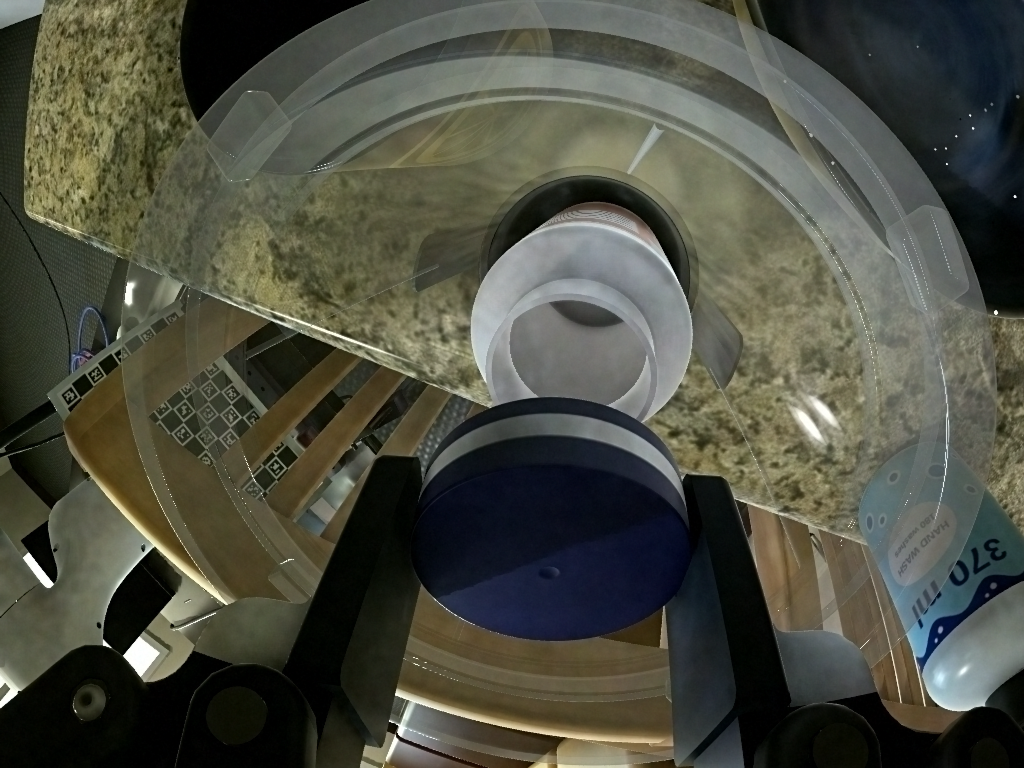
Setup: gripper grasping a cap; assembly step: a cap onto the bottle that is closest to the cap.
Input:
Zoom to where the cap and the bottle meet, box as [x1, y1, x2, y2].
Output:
[420, 120, 900, 600]
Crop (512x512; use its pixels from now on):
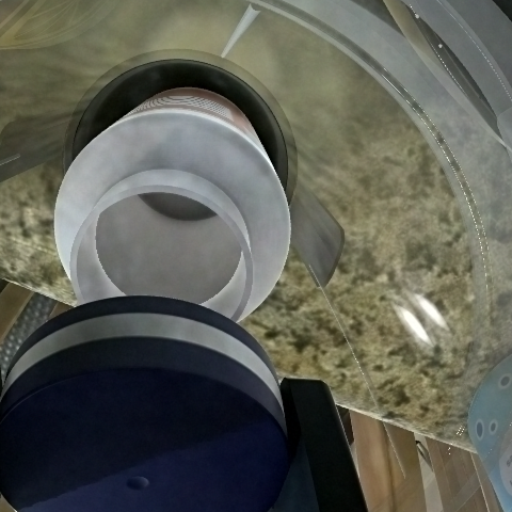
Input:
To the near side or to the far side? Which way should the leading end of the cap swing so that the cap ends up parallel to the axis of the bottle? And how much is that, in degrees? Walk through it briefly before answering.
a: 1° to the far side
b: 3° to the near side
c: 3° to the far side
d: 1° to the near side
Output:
Leading end at [141, 410]
10 mm back along its center line: [139, 463]
If it were straight, that would be at [130, 458]
The difference has a component of 3.4 px to the far side
At about 5.26 px/mm, that's 3.4 / 5.26 = 0.6 mm
Its tail end leans asin(0.6 / 10) = 3° that way, so its leading end points to the near side
So: c
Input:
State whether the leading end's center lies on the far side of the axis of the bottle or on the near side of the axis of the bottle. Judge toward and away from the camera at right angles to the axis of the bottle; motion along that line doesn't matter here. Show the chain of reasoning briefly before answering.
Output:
Leading end at [141, 410], bottle at [159, 275]
Gap along the axis ≈ 21.5 mm
Pushed straight on, it lands at [158, 335]
Its miss has a component of 58.4 px to the far side
Scale that way ≈ 5.03 px/mm
Offset = 58.4 / 5.03 = 11.6 mm
So: far side
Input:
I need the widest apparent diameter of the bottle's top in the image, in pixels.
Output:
184
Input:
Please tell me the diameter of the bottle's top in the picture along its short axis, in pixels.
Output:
167
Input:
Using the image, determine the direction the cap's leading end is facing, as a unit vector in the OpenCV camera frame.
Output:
[0.09, -0.50, 0.86]
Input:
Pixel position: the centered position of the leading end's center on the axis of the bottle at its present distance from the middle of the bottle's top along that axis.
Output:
[142, 342]
